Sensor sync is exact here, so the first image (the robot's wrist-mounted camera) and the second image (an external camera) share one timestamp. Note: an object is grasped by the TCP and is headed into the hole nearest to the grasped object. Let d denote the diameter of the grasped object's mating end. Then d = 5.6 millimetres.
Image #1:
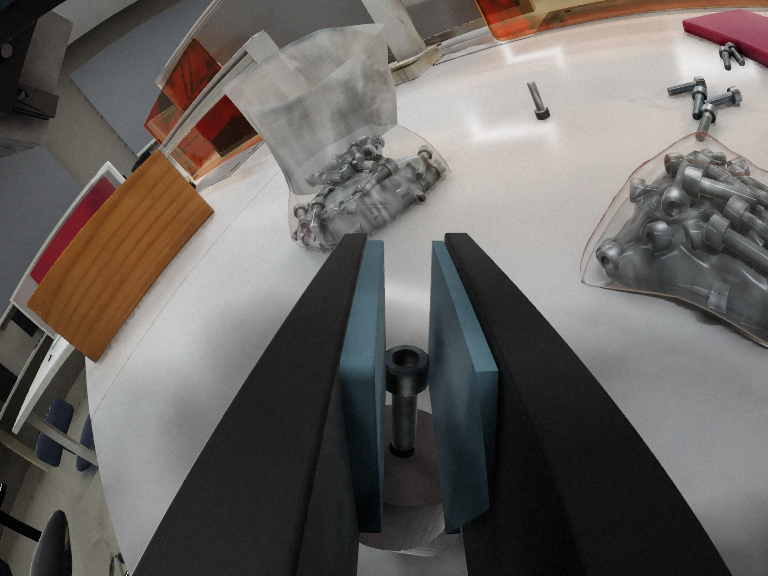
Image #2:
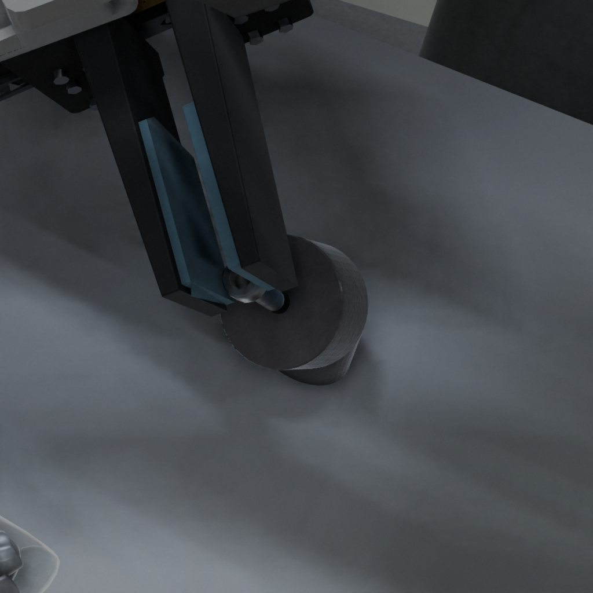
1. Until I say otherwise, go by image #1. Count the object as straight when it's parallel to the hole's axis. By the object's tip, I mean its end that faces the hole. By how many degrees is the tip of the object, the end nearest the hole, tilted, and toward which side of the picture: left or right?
7.8° to the right

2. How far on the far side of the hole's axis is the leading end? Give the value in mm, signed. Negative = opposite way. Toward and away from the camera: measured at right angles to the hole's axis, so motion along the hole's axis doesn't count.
-0.2

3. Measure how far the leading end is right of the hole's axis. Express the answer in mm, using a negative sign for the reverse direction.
0.1

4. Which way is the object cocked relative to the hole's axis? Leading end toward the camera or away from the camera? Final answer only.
away

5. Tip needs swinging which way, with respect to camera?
Toward the camera.
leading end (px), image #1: (403, 443)
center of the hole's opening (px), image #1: (401, 449)
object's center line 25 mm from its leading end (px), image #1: (405, 361)
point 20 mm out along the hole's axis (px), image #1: (418, 383)
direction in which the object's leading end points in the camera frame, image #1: [0.02, 0.89, 0.45]
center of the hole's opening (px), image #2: (278, 301)
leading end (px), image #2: (274, 300)
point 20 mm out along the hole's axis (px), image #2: (243, 297)
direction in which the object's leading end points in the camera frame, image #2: [0.28, 0.21, 0.94]
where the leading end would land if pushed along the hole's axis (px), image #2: (278, 301)
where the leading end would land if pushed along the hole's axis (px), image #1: (401, 449)

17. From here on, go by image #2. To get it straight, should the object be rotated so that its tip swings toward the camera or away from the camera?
Toward the camera

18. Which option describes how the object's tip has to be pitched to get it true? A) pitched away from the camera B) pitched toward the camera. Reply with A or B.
B
